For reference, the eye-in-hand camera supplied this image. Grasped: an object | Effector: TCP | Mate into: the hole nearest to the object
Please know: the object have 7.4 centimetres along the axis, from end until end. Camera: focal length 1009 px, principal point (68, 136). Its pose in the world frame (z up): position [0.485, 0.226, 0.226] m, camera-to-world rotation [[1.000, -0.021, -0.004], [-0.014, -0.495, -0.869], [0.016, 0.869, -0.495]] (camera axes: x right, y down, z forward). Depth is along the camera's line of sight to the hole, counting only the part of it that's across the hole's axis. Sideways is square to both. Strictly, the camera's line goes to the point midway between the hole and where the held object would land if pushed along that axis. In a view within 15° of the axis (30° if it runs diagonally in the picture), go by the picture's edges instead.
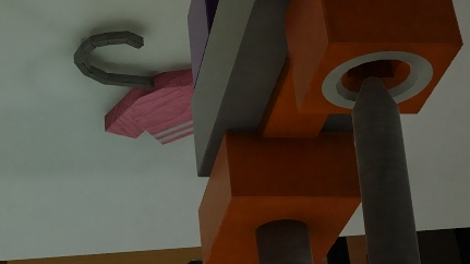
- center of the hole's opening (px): (376, 81)
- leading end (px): (371, 79)
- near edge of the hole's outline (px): (372, 62)
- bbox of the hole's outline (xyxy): [339, 61, 414, 100]
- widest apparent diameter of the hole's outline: 76 px
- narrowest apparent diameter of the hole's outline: 37 px
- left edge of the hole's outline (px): (339, 88)
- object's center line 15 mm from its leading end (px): (383, 179)
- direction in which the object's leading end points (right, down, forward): [0.04, -0.87, 0.49]
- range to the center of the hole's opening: 14.7 cm
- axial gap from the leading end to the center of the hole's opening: 0.0027 m
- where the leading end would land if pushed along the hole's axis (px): (367, 62)

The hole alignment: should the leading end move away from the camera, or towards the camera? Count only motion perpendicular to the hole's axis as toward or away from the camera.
away

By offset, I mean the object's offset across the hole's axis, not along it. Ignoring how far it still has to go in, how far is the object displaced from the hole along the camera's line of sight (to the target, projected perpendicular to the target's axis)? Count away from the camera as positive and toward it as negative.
-5.4 mm

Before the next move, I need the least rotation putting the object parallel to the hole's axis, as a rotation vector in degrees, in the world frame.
[0, 3, 0]

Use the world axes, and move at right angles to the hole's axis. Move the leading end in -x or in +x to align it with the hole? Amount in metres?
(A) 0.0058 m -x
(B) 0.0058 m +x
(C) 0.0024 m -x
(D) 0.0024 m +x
D

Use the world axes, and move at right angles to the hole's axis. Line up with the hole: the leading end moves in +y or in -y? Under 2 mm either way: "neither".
-y

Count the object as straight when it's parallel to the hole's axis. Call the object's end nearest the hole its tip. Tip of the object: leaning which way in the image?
Right

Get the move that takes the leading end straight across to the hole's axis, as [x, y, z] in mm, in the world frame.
[2.4, -4.9, 0.0]
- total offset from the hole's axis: 0.0054 m
